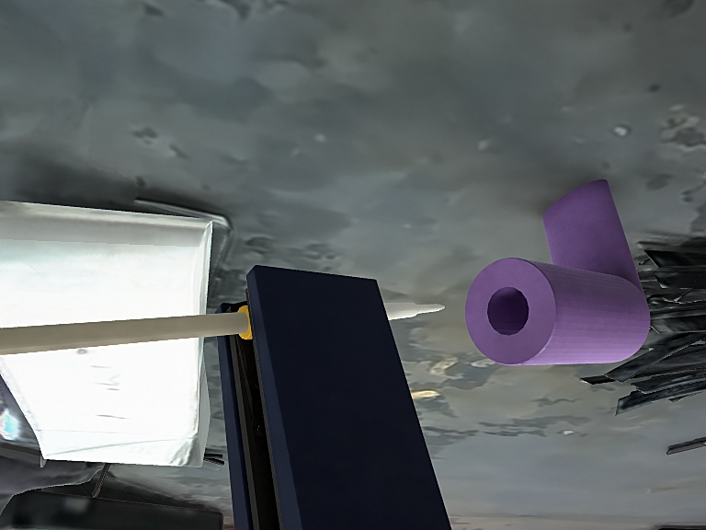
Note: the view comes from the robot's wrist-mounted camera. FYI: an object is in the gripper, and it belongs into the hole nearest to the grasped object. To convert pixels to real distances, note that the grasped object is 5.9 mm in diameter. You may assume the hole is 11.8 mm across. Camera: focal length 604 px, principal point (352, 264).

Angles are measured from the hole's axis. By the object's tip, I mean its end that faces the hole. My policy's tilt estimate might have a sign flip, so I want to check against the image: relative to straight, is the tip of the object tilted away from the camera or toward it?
The tip is tilted toward the camera.
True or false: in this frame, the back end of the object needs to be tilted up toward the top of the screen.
True
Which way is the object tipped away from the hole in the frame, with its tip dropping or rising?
rising
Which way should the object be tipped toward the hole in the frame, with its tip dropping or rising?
dropping
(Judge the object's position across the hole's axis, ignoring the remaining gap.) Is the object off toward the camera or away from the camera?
away from the camera
